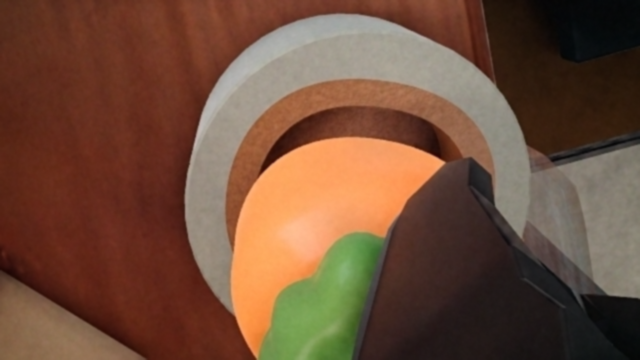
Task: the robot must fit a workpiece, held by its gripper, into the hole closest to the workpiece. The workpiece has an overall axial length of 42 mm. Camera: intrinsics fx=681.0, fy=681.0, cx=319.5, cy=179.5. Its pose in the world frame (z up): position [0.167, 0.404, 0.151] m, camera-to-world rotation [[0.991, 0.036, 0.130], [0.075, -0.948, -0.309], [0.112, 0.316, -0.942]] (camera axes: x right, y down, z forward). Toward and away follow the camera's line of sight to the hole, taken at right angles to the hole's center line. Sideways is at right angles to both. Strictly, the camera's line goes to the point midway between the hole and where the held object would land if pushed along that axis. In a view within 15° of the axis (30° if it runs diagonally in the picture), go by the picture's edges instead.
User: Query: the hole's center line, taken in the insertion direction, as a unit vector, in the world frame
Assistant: [0.00, 0.00, -1.00]
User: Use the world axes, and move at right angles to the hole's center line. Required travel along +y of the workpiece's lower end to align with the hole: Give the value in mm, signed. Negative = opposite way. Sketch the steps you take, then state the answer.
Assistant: Move right ≈ 3.4 mm, along [0.89, 0.46, 0.00]
Move to the far side ≈ 4.1 mm, along [0.46, -0.89, 0.00]
y: 3.4 × 0.46 + 4.1 × -0.89 = -2.1 mm
=> -2.1
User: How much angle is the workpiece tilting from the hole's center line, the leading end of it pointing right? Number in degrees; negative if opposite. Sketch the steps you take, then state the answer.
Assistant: Leading end at (359, 248)
10 mm back along its center line: (364, 278)
If it were straight, that would be at (371, 277)
The difference has a component of 6.4 px left
At about 7.02 px/mm, that's 6.4 / 7.02 = 0.9 mm
Its tail end leans asin(0.9 / 10) = 5° that way, so its leading end points right
=> +5
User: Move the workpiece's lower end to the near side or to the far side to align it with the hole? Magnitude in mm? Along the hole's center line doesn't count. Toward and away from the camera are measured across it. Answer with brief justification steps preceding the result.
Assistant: Leading end at (359, 248), hole at (362, 207)
Gap along the axis ≈ 23.7 mm
Pushed straight in, it lands at (338, 197)
Its miss has a component of 19.8 px to the near side
Scale that way ≈ 4.87 px/mm
Offset = 19.8 / 4.87 = 4.1 mm
=> 4.1 mm to the far side
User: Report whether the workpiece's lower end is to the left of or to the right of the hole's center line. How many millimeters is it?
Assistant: 3.4 mm left
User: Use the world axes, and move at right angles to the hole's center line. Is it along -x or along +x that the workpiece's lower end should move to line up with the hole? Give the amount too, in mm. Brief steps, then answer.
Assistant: Move right ≈ 3.4 mm, along [0.89, 0.46, 0.00]
Move to the far side ≈ 4.1 mm, along [0.46, -0.89, 0.00]
x: 3.4 × 0.89 + 4.1 × 0.46 = 4.9 mm
=> 4.9 mm +x
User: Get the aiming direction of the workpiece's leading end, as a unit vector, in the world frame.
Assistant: [0.10, 0.01, -1.00]
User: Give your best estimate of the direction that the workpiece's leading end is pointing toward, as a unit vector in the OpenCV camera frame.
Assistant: [-0.02, -0.32, 0.95]
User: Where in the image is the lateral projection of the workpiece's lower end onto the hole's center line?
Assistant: (388, 261)
